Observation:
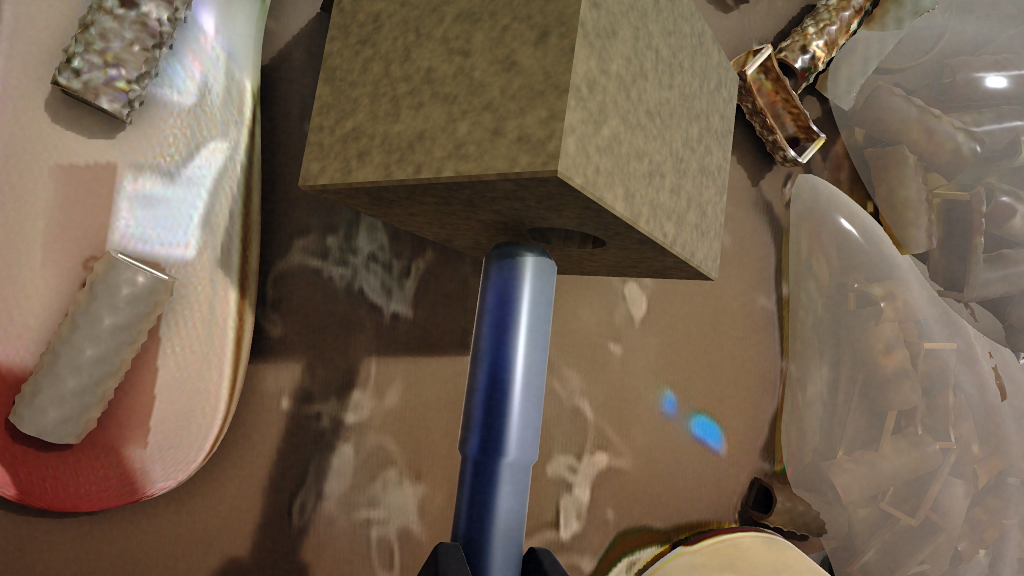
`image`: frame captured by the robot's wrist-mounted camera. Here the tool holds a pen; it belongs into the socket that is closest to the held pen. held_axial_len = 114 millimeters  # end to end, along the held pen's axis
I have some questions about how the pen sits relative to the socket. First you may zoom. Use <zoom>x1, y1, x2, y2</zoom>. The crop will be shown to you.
<zoom>340, 126, 790, 576</zoom>
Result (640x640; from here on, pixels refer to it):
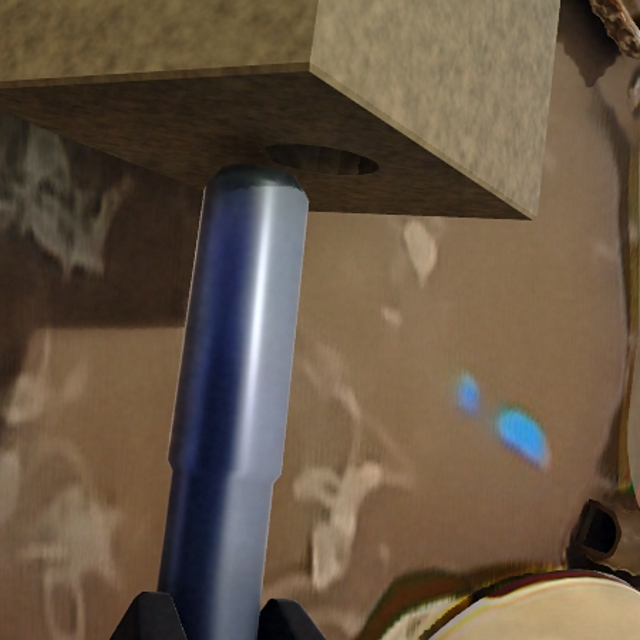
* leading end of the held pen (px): (258, 176)
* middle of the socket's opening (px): (319, 160)
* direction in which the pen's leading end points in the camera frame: [0.12, -0.96, 0.23]
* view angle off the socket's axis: 78°
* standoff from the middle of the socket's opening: 3.1 mm
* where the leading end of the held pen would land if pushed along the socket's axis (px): (262, 151)
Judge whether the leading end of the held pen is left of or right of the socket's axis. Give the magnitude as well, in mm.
left, 7.0 mm
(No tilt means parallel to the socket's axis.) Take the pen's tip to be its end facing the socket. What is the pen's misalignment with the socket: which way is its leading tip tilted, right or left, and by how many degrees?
Left, 2 degrees
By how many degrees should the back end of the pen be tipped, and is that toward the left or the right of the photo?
2°, toward the left.
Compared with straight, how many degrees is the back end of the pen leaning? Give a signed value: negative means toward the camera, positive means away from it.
-6°
